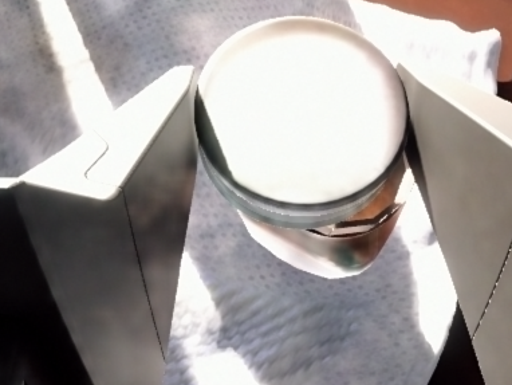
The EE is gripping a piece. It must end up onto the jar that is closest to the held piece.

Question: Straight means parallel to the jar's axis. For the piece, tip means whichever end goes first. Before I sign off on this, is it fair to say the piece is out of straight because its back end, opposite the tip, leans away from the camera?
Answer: Yes
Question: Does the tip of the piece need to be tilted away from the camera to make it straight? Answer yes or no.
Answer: yes
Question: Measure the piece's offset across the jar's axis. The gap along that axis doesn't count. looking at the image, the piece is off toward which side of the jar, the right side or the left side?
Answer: the left side
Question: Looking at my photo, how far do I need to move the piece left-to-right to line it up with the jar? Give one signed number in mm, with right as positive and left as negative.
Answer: +10.5 mm
